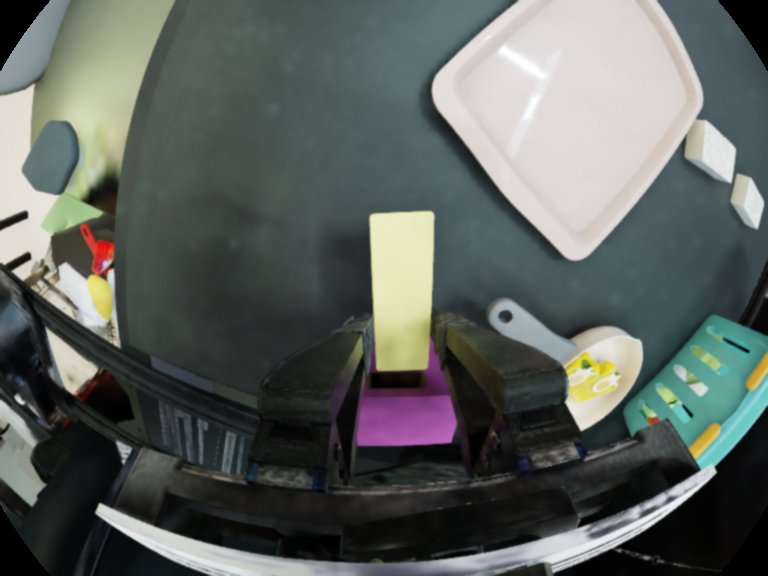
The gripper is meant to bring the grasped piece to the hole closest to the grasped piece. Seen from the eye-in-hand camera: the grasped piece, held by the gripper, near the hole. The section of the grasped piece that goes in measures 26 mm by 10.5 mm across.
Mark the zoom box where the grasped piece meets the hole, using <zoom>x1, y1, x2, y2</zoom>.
<zoom>260, 190, 510, 440</zoom>
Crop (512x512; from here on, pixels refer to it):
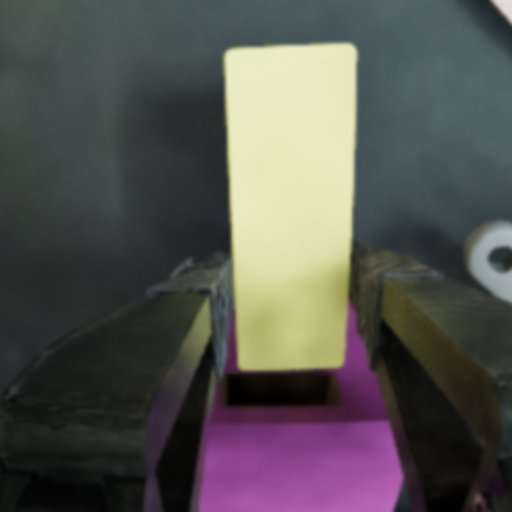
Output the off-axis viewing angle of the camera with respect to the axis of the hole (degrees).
47.3
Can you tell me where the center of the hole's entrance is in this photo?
(280, 389)
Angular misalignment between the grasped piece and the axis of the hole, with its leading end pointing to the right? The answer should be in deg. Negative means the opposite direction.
3.6
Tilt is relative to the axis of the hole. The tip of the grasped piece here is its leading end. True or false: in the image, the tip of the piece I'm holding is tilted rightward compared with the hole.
True
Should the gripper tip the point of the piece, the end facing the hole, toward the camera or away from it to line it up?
Away from it
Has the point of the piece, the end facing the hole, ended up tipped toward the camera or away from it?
Toward the camera
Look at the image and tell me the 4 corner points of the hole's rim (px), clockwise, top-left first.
(227, 374), (329, 373), (335, 404), (226, 405)
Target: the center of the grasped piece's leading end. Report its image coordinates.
(290, 360)
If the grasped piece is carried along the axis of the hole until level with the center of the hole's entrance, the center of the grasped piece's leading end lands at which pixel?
(287, 393)
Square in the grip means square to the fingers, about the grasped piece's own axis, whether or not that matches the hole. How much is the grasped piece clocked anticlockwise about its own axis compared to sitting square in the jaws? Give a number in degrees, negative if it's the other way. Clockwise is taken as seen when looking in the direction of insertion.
-0.6
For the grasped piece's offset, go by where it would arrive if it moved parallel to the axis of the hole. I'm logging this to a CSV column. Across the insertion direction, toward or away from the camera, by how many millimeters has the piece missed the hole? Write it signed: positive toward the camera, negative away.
1.5
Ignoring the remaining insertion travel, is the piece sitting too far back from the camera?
No.
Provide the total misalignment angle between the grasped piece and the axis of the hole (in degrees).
6.5
